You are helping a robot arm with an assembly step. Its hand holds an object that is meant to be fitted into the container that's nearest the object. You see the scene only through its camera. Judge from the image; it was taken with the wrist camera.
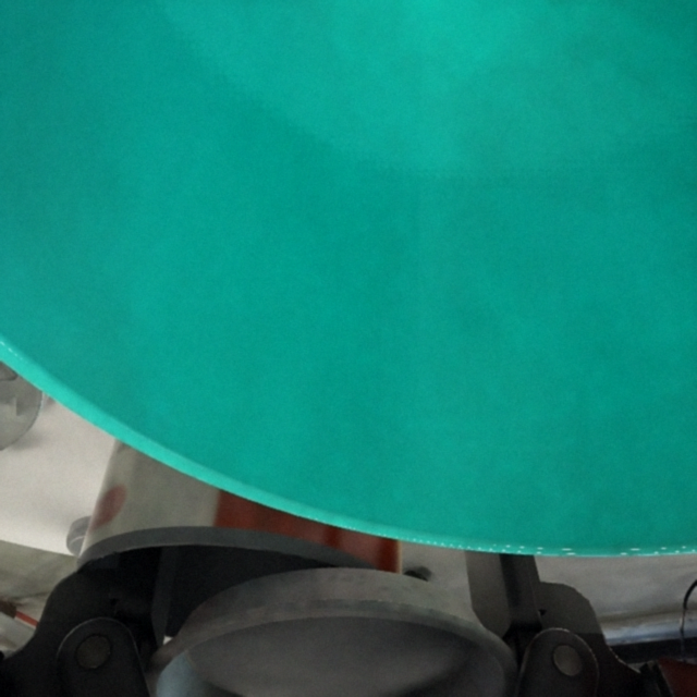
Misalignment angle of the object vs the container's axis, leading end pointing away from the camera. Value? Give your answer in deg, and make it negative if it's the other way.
10
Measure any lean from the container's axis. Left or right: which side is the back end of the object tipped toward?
Right
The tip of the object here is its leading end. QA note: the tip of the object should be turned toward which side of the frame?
Right
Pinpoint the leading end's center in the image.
(331, 644)
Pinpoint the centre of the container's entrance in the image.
(239, 607)
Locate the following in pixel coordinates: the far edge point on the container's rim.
(242, 648)
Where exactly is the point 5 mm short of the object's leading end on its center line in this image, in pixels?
(331, 672)
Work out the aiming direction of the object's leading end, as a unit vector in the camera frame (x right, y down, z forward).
[-0.03, -0.66, 0.75]
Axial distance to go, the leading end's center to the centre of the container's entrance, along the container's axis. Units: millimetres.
5.8 mm
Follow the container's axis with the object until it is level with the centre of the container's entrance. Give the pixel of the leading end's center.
(333, 612)
